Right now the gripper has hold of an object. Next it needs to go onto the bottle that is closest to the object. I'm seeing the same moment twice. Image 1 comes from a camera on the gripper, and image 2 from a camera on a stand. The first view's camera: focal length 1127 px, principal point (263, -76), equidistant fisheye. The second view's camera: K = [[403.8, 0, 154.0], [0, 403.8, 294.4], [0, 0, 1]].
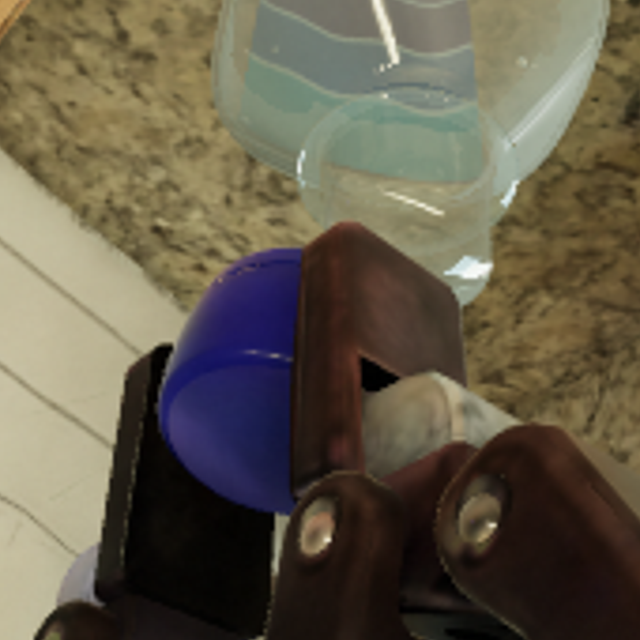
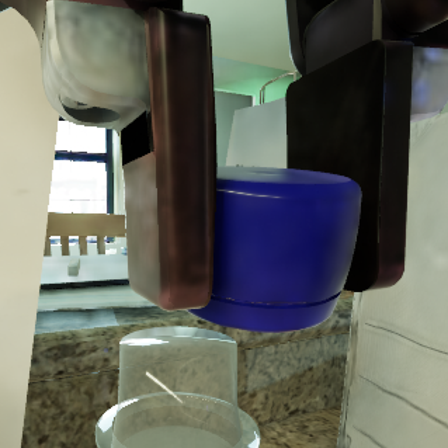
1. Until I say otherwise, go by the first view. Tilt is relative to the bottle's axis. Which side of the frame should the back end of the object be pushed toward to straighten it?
Right
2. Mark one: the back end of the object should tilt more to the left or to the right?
right
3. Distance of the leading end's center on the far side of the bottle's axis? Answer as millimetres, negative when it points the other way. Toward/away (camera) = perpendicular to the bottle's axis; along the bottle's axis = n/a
+2.2
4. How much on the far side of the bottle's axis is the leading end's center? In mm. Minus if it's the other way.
+2.2
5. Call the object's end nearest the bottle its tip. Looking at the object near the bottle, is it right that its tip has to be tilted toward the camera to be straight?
Yes
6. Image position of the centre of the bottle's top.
(407, 269)
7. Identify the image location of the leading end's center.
(307, 329)
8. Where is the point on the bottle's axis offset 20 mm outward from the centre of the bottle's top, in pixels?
(407, 385)
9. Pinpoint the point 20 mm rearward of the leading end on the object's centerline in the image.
(275, 434)
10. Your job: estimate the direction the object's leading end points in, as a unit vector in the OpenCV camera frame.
[0.22, -0.34, 0.91]
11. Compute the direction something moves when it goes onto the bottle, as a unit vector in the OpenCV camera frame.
[0.09, -0.50, 0.86]
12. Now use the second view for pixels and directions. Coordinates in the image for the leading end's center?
(249, 297)
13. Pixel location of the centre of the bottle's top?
(178, 341)
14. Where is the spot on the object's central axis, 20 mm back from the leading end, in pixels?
(263, 184)
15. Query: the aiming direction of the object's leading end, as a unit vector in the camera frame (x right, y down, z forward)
[-0.03, 0.92, 0.38]
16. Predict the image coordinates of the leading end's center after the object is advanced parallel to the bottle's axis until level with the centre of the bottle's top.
(246, 348)
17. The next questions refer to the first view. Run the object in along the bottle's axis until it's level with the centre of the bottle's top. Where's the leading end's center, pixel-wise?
(311, 276)
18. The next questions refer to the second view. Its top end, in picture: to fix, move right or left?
left
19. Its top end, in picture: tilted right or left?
right
